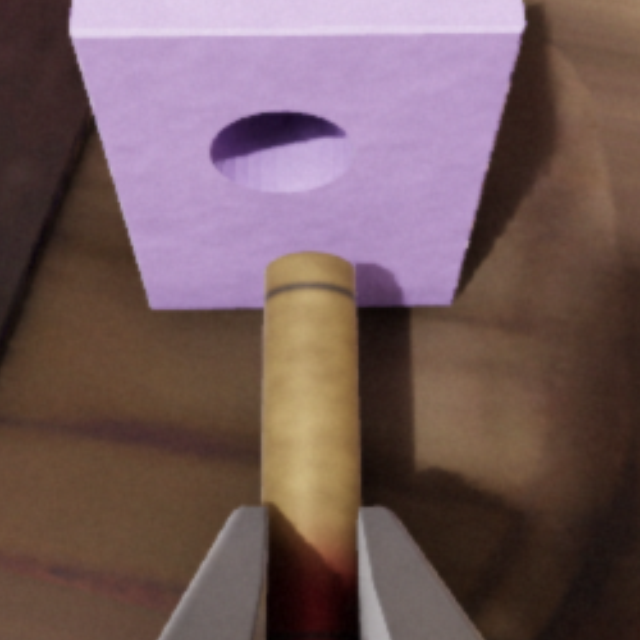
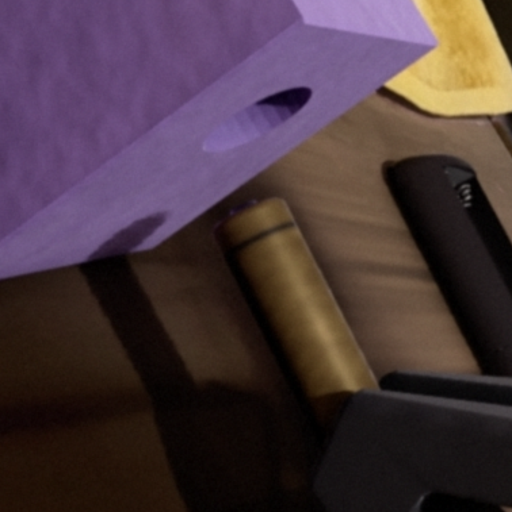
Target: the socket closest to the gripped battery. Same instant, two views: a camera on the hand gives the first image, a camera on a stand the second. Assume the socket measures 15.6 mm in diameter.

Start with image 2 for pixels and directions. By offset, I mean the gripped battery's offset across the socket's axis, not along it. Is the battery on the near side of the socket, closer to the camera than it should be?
No
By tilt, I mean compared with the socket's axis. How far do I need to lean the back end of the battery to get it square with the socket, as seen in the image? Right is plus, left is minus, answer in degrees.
4°
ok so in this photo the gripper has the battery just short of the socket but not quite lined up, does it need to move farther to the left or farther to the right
farther to the right
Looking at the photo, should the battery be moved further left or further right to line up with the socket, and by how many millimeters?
Further right, 7.4 mm
